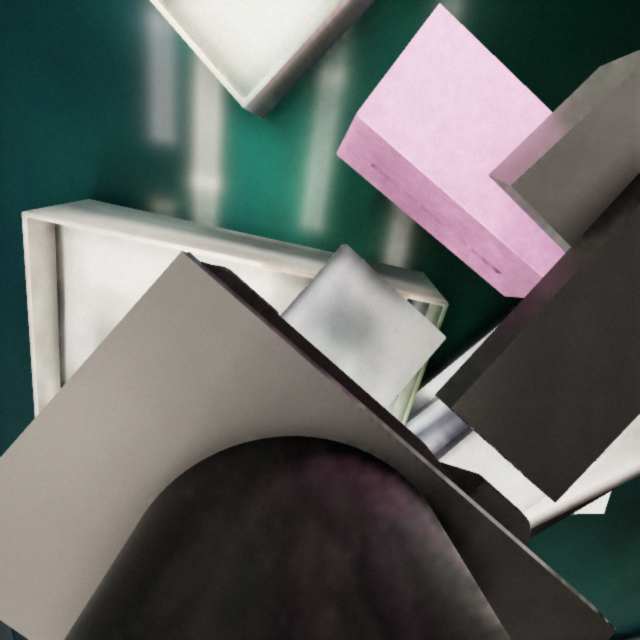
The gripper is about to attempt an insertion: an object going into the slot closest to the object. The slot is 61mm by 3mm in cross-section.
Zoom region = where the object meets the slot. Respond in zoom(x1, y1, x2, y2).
zoom(250, 100, 620, 470)
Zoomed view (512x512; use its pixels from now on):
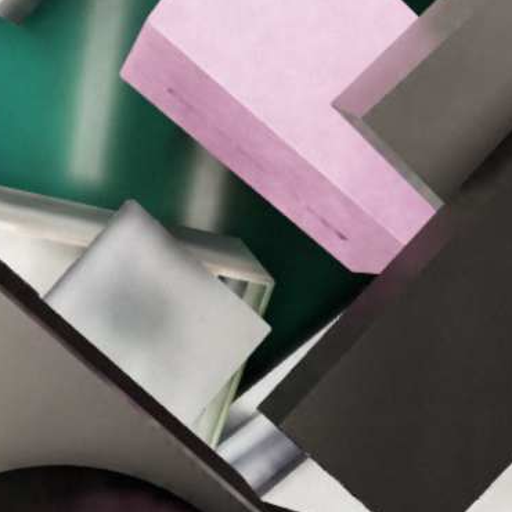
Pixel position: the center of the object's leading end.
(202,264)
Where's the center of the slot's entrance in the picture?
(260,167)
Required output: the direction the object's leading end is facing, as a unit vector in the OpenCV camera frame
[0.66, -0.75, 0.04]
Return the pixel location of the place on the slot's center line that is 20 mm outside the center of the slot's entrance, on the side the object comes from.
(212,229)
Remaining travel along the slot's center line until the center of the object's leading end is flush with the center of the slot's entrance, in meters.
0.0243 m
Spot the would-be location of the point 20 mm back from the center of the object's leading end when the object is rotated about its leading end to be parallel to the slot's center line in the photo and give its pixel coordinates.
(162,316)
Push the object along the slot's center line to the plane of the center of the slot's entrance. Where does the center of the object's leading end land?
(250,200)
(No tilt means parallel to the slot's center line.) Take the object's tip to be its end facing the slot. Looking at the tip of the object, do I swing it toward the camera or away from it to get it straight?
Toward
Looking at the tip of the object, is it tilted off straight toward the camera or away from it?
Away
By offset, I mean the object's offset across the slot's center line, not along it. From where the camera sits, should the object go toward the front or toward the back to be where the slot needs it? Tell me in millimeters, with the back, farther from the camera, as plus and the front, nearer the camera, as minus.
-27.7 mm
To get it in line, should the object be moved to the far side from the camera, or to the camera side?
To the camera side, 27.7 mm.
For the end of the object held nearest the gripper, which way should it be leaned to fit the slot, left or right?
right
